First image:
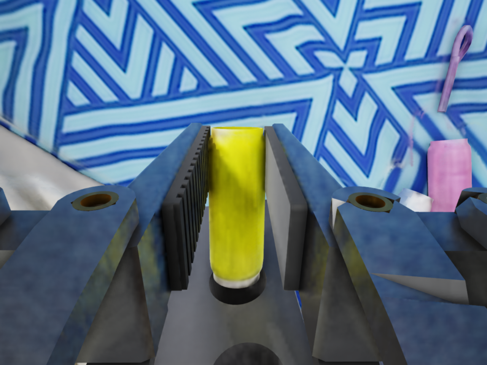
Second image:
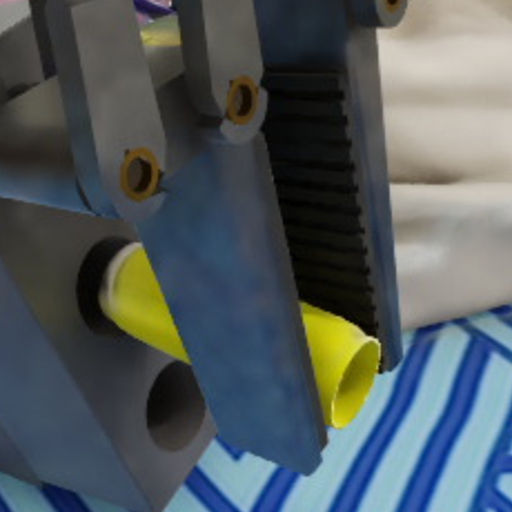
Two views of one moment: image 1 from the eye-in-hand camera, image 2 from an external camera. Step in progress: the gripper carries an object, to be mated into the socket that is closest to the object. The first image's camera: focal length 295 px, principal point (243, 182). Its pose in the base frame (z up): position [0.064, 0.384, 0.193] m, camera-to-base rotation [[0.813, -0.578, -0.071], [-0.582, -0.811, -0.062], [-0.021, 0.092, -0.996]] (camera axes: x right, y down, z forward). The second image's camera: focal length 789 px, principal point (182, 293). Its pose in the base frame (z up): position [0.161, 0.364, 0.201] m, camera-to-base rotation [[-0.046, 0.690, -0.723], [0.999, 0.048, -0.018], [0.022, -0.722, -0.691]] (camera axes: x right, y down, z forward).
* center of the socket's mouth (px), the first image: (237, 279)
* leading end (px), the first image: (236, 275)
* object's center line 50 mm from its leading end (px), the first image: (237, 148)
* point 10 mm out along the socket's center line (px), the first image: (235, 262)
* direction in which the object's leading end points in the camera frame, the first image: [-0.01, 0.97, 0.23]
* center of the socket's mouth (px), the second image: (115, 287)
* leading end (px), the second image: (127, 281)
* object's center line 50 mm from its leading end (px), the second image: (321, 369)
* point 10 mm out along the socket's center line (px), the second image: (147, 290)
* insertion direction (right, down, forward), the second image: [-0.76, -0.06, 0.65]
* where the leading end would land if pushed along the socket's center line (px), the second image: (111, 280)
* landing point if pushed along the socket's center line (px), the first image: (237, 283)
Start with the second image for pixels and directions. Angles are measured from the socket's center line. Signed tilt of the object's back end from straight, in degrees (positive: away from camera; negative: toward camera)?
+6°
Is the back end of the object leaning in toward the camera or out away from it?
away
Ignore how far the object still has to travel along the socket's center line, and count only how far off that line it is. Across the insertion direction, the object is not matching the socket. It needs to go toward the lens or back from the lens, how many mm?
Back from the lens, 1.2 mm.
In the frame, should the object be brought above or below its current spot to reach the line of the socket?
Below
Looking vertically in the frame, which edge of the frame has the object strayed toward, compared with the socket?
The top edge
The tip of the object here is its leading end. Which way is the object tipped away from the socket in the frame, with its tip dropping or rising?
rising
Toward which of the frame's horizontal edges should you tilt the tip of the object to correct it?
Toward the bottom edge
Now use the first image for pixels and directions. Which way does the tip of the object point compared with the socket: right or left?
Left
